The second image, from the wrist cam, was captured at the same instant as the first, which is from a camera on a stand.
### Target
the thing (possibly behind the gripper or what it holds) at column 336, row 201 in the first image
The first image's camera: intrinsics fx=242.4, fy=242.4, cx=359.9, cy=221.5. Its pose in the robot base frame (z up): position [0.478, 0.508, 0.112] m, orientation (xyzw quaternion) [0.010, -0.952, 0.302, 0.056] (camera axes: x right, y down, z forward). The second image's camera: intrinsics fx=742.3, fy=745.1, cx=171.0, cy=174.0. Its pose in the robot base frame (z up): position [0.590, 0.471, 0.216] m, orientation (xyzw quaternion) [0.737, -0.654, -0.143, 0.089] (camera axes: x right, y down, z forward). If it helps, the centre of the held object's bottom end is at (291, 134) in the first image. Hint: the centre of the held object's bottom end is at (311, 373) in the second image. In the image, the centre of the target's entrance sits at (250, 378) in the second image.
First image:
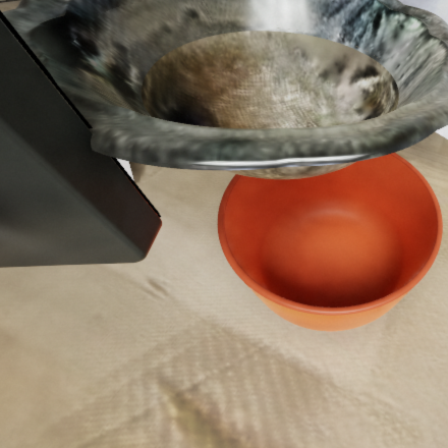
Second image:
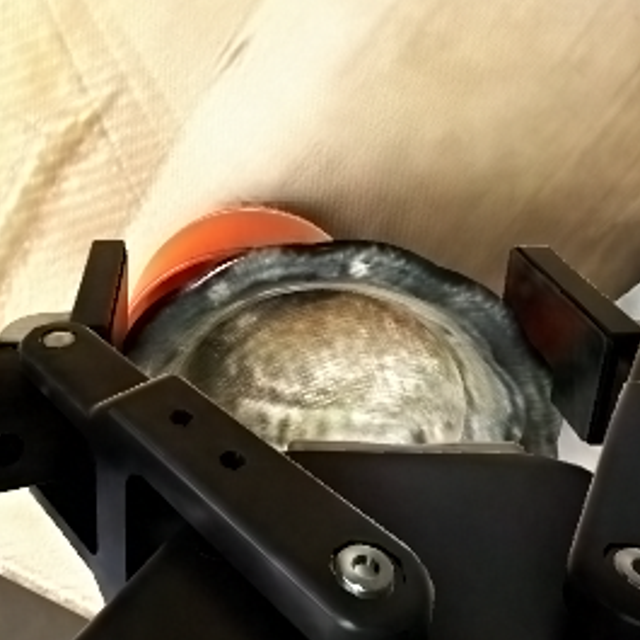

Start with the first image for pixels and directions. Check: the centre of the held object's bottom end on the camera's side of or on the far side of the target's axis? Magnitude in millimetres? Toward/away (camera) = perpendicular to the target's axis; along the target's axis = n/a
14 mm to the far side
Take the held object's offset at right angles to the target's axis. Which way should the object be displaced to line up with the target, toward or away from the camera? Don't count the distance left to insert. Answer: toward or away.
toward
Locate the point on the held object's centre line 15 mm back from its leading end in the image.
(285, 84)
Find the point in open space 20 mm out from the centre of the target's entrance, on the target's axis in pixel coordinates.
(338, 155)
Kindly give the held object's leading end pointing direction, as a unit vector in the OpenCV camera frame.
[-0.12, 0.58, 0.81]
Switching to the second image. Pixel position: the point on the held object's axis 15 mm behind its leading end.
(317, 413)
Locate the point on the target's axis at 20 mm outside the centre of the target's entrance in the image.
(251, 427)
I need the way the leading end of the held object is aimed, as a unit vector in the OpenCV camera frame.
[0.09, -0.32, 0.94]
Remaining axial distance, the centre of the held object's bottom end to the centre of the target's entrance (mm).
17 mm
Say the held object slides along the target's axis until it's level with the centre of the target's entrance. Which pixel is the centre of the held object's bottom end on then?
(305, 335)
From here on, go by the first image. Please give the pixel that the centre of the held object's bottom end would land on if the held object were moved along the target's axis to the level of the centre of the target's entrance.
(297, 173)
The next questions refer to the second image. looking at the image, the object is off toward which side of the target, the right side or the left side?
the right side
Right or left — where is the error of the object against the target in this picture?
Right
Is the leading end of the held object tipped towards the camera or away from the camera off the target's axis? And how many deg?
0 deg
